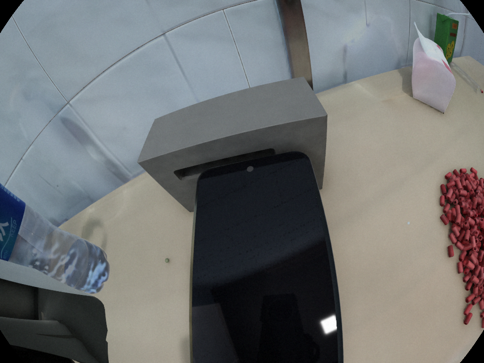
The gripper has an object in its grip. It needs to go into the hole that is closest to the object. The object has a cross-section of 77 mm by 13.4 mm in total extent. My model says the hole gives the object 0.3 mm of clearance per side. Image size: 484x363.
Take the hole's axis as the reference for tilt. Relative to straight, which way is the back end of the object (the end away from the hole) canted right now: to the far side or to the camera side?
Far side
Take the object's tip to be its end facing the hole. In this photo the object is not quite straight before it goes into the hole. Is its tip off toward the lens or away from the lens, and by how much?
Toward the lens, 2.0°
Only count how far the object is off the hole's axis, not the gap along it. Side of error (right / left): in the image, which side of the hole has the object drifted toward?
Right
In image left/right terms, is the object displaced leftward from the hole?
No
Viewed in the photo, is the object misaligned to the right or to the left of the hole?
Right
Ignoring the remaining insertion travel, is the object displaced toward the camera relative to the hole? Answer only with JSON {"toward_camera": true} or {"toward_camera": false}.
{"toward_camera": true}
